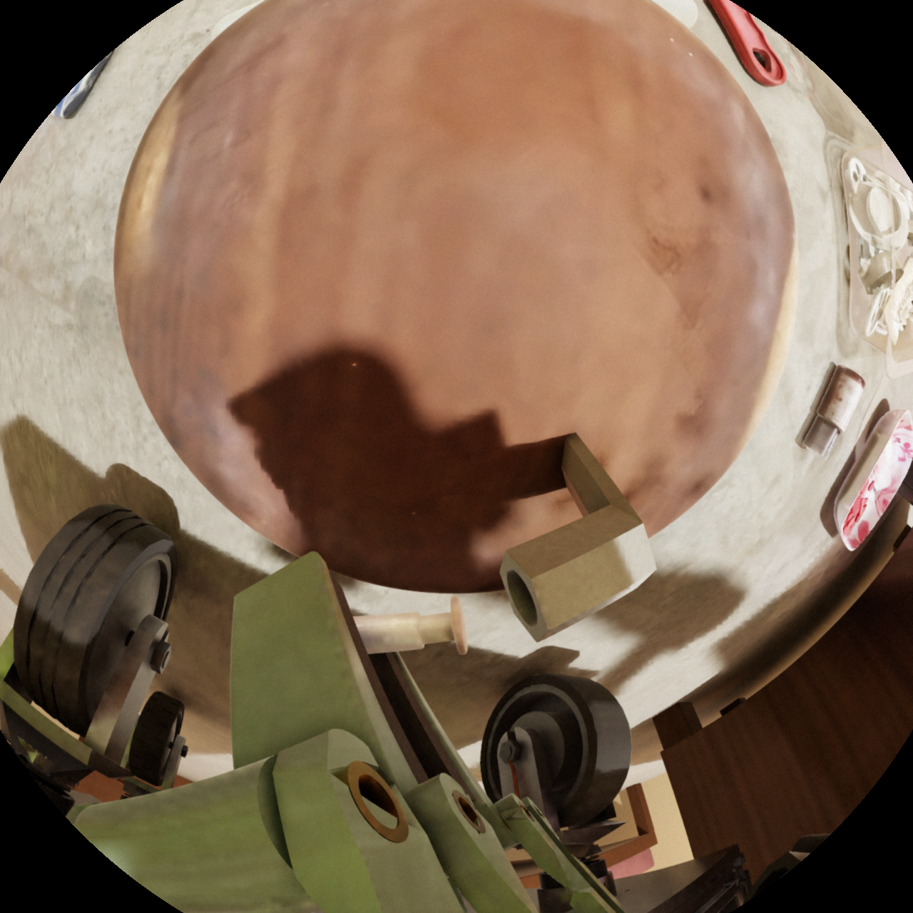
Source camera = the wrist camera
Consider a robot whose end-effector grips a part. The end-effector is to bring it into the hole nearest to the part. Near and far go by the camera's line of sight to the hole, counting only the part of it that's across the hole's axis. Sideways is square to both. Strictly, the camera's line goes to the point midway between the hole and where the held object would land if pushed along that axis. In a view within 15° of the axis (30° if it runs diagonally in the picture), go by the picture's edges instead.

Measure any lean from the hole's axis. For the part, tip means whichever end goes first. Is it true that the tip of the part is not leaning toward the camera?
No
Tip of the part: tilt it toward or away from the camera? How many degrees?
Away, 12°
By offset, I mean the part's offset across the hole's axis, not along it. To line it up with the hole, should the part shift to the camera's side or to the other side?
the other side
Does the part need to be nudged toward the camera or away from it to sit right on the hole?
Away from it
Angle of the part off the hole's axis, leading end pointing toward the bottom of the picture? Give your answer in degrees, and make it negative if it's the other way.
+13
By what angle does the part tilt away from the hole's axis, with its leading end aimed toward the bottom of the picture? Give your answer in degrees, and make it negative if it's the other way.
+13
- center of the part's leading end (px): [464, 624]
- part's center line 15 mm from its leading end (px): [399, 632]
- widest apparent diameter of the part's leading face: 59 px
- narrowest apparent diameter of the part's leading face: 5 px
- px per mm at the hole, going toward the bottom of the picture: 4.1
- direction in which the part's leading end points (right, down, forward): [0.99, -0.17, -0.02]
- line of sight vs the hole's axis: 73°
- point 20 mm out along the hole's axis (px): [442, 630]
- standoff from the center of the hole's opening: 1.5 cm
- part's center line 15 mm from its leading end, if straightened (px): [400, 647]
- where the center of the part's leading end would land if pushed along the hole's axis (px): [524, 599]
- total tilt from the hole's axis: 18°
